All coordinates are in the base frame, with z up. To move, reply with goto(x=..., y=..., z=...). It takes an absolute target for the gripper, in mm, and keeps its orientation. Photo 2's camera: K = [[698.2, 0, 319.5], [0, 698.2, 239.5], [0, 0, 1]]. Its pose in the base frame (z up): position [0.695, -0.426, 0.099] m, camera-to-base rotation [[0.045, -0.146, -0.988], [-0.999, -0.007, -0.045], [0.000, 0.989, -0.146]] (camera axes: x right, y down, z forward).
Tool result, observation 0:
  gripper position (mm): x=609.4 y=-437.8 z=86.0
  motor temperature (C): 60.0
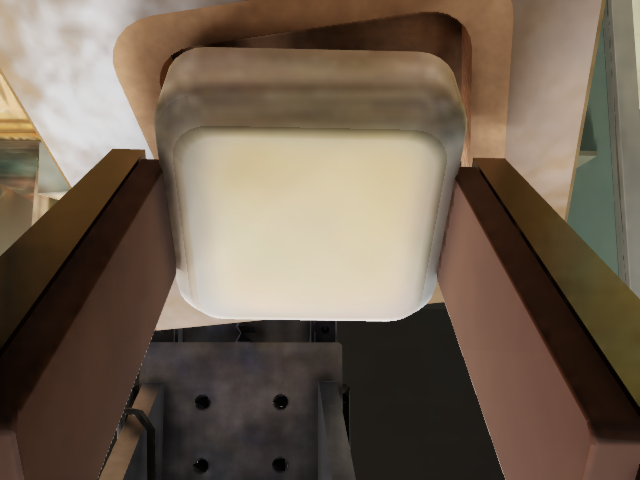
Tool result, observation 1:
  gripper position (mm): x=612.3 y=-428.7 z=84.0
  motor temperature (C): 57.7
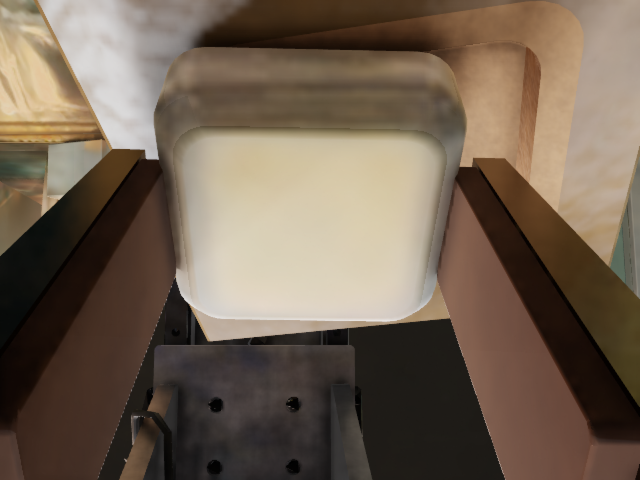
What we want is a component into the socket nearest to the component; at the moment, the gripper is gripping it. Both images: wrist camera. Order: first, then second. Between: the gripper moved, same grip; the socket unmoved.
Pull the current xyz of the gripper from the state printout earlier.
x=612.3 y=-428.7 z=84.0

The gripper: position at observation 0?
x=609.4 y=-437.8 z=86.0

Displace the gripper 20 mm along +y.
goto(x=612.3, y=-408.7, z=84.0)

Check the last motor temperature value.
57.7 C
